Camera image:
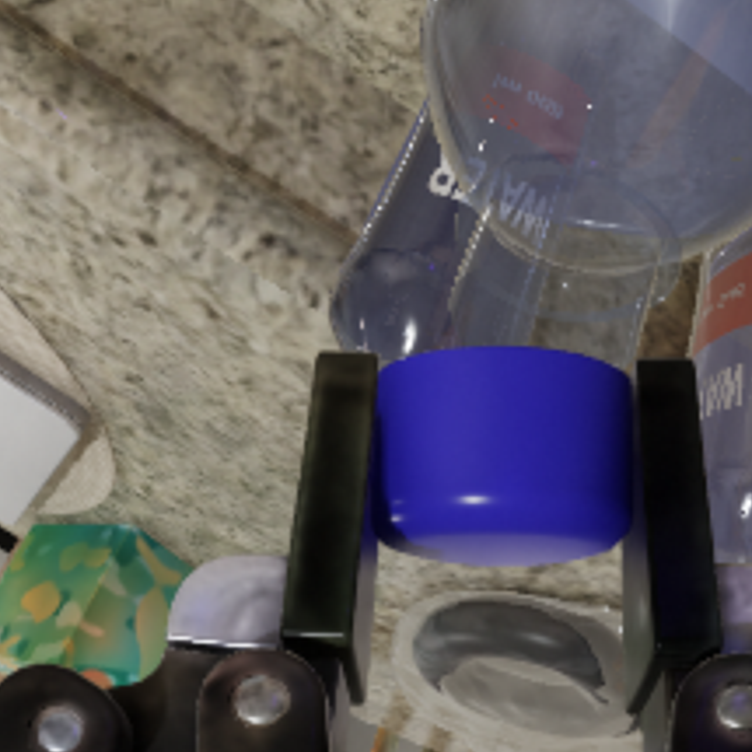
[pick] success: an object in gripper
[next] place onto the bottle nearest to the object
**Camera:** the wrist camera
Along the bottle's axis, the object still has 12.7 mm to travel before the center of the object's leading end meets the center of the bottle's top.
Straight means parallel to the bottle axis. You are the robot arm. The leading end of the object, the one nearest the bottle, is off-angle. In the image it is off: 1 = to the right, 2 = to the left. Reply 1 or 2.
2

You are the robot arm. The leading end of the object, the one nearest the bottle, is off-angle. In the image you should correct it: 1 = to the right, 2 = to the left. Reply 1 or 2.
1

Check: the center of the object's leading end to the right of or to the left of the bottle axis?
Left

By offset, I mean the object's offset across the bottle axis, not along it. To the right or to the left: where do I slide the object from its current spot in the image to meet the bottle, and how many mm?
To the right, 2 mm

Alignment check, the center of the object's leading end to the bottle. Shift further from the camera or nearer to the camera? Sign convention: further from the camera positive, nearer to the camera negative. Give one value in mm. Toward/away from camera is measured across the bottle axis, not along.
4

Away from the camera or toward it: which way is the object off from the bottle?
toward

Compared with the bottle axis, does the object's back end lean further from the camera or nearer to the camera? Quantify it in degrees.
Further, 13°
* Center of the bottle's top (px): (539, 328)
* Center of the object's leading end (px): (501, 388)
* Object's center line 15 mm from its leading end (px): (499, 509)
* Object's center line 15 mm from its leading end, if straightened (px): (465, 494)
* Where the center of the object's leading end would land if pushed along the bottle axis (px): (528, 308)
